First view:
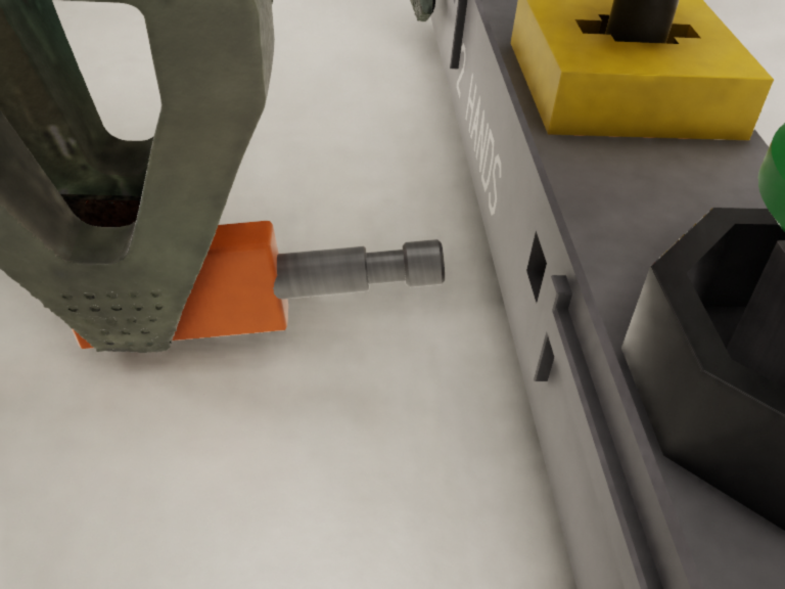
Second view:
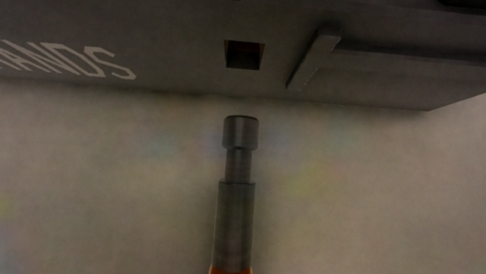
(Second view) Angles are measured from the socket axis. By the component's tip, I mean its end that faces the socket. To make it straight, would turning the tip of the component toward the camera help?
No

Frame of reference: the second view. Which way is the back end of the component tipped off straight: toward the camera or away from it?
The back end is tipped away from the camera.

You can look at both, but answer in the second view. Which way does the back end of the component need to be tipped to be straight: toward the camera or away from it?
The back end needs to be tipped toward the camera.

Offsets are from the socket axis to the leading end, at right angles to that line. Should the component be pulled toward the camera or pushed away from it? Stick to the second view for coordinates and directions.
pushed

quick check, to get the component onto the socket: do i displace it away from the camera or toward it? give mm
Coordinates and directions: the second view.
away from the camera, 1.5 mm
